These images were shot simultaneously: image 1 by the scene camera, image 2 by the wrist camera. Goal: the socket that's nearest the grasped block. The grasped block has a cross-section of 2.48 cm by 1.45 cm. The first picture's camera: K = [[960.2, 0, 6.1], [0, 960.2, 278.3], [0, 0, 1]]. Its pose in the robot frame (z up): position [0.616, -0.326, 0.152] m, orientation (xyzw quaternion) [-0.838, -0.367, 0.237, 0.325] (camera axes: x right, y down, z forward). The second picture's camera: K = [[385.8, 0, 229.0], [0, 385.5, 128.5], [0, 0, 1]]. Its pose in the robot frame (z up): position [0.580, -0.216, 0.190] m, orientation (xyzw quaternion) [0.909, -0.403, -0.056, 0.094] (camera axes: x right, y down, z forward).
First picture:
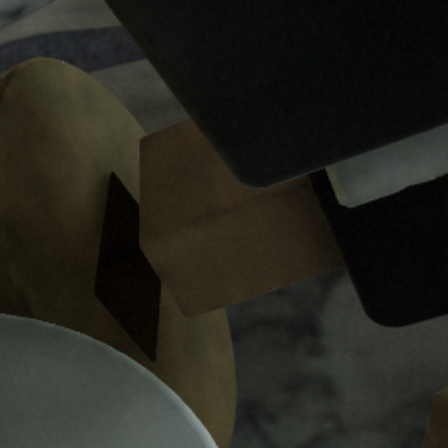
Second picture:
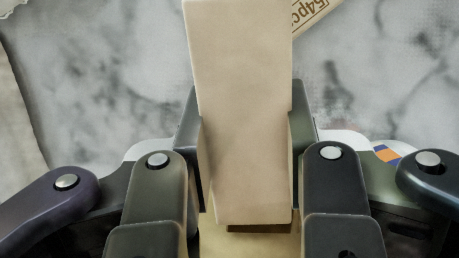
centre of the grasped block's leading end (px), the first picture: (160, 226)
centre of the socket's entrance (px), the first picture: (132, 263)
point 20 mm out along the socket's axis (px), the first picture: (267, 209)
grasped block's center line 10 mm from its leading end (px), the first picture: (229, 199)
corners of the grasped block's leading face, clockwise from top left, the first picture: (137, 136), (179, 209), (185, 323), (136, 246)
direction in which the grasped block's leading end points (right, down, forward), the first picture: [-0.85, 0.33, 0.41]
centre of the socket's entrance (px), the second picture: (262, 215)
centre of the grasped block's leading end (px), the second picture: (253, 209)
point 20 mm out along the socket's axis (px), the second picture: (264, 176)
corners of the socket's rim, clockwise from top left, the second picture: (227, 198), (295, 199), (300, 233), (225, 232)
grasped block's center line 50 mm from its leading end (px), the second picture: (243, 80)
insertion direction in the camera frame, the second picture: [0.01, 0.77, 0.64]
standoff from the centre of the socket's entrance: 5 mm
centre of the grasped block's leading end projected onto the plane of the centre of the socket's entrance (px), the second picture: (253, 218)
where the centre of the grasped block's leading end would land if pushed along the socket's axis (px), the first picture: (127, 239)
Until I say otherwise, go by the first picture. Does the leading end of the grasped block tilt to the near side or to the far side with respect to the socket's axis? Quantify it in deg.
near side, 7°
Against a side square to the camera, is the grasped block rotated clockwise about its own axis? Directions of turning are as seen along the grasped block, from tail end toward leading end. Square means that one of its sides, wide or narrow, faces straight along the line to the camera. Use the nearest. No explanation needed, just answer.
no
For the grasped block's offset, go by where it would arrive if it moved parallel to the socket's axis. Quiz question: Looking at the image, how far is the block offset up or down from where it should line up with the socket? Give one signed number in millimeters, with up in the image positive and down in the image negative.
+3 mm
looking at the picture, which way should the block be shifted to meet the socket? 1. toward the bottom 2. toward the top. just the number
1
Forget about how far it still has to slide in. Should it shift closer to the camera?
Yes
